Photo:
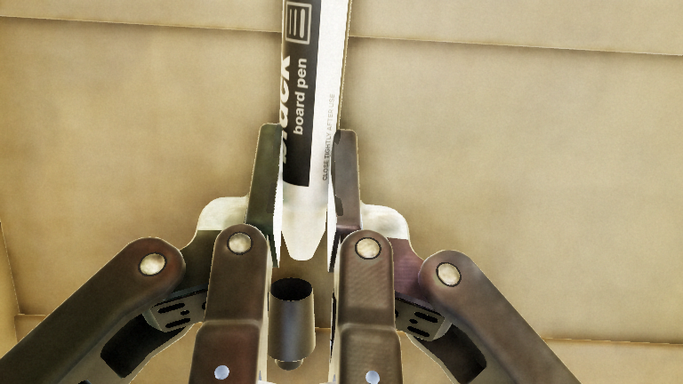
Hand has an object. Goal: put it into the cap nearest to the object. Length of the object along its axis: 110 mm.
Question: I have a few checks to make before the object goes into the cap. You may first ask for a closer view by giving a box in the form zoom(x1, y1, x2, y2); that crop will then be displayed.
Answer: zoom(170, 90, 430, 350)
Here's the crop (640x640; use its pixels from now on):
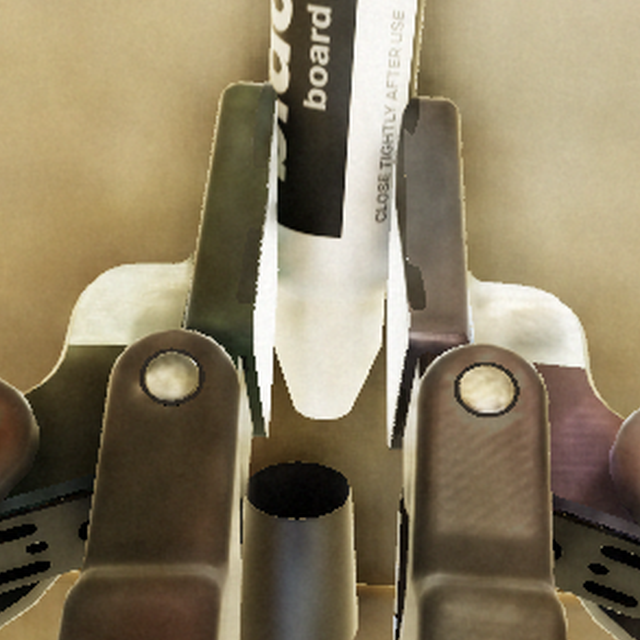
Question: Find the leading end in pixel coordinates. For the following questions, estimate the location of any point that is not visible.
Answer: [322, 403]
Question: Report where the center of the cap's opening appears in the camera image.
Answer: [297, 491]
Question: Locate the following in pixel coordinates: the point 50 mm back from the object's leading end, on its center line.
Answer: [345, 43]
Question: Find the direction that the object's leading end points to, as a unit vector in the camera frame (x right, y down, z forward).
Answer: [-0.09, 0.91, 0.41]
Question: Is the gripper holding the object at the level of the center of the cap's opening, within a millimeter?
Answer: no
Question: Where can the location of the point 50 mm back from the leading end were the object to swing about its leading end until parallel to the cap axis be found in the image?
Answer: [335, 36]
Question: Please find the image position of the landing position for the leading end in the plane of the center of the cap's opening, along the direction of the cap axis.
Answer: [320, 484]
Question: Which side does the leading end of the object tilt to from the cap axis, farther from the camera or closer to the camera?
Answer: farther
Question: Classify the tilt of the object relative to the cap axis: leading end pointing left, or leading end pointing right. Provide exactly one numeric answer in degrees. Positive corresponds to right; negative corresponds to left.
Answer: -1
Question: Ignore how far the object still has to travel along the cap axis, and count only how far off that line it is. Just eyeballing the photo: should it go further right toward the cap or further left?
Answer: It should go further left.
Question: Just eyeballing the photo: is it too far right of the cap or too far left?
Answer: It's too far right.
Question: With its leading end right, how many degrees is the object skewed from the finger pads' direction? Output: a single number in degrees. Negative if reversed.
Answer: -1
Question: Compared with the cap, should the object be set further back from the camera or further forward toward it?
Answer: Further forward
